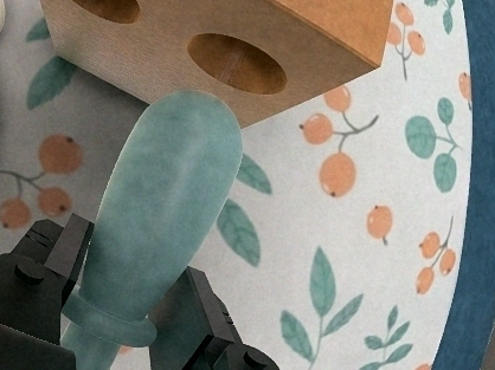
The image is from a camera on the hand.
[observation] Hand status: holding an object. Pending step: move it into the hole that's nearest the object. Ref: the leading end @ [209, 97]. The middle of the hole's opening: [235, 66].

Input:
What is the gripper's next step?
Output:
Swing the object's back end 4° to the far side, pivoting on its leading end. Move the object 3.4 mm right. Then guide it straight in.
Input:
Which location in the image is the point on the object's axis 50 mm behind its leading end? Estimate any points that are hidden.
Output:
[133, 260]
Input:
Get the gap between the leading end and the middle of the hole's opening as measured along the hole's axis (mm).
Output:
12.4 mm
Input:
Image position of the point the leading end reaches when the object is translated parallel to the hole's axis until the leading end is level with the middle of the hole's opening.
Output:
[225, 61]
